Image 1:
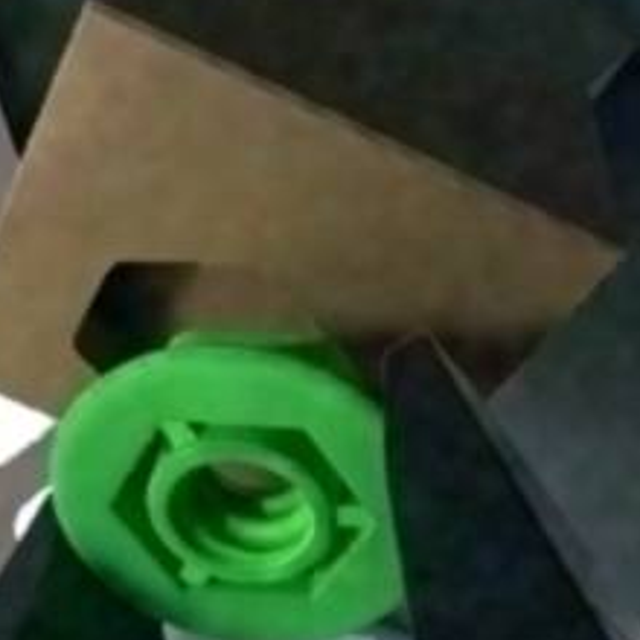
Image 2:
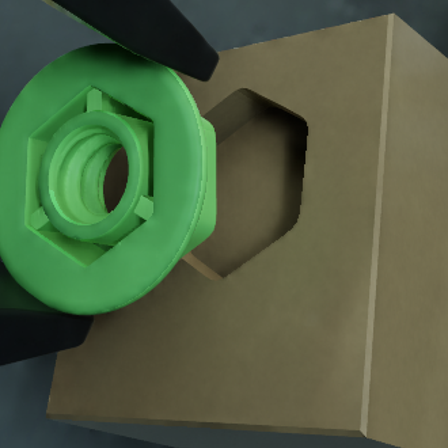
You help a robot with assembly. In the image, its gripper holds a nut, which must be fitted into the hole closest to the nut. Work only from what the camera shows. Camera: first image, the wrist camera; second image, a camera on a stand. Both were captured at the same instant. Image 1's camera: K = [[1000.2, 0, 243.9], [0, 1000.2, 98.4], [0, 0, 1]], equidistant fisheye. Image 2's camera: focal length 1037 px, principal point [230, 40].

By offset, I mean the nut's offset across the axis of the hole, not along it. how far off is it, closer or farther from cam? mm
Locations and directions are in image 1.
closer, 1.4 mm
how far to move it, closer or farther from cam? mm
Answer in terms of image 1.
farther, 1.4 mm
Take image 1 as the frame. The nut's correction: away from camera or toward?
Away from the camera.
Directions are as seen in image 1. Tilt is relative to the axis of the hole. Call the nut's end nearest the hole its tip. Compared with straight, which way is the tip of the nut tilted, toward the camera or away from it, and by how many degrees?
Away from the camera, 14.2°
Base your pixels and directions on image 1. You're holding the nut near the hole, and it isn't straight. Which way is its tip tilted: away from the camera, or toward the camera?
away
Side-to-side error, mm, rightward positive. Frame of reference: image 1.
7.3 mm
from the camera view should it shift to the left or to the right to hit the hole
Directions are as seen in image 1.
to the left
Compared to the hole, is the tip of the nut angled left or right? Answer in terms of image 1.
Right.
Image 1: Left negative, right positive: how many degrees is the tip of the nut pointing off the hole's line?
4.1°
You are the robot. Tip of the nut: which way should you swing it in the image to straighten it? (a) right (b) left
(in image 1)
b
